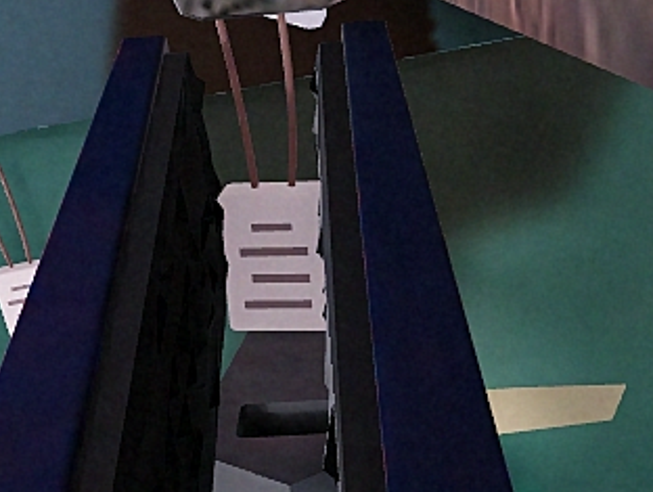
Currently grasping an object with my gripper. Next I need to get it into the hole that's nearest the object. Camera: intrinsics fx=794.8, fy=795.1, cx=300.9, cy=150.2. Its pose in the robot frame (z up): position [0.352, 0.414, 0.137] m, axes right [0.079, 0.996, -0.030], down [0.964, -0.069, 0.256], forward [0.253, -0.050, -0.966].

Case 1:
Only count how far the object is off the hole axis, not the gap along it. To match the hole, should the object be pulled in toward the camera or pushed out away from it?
Pushed out

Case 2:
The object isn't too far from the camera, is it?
No, it isn't.

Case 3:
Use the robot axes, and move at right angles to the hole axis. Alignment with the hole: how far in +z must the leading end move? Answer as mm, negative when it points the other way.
-2.1

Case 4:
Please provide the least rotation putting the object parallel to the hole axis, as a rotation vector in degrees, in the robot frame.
[0, 0, 0]

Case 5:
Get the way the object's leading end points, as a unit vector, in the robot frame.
[1.00, -0.01, 0.00]

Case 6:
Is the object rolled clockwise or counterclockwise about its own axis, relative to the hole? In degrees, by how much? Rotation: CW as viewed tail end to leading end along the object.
Clockwise, 6.2°

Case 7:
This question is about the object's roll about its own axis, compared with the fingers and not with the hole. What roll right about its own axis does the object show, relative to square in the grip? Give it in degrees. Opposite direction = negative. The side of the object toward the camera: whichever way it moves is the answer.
-6.7
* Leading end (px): [284, 322]
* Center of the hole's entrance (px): [294, 417]
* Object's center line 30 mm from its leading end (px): [259, 30]
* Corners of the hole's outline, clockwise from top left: [240, 404], [349, 398], [351, 432], [234, 438]
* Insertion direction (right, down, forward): [0.08, 0.96, 0.25]
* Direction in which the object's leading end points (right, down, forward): [0.07, 0.96, 0.26]
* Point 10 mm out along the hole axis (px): [286, 335]
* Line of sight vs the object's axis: 63.1°
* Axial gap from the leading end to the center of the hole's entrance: 12.5 mm
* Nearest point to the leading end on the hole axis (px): [284, 313]
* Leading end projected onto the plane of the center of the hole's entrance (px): [294, 428]
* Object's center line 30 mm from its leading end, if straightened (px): [257, 30]
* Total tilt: 0.5°
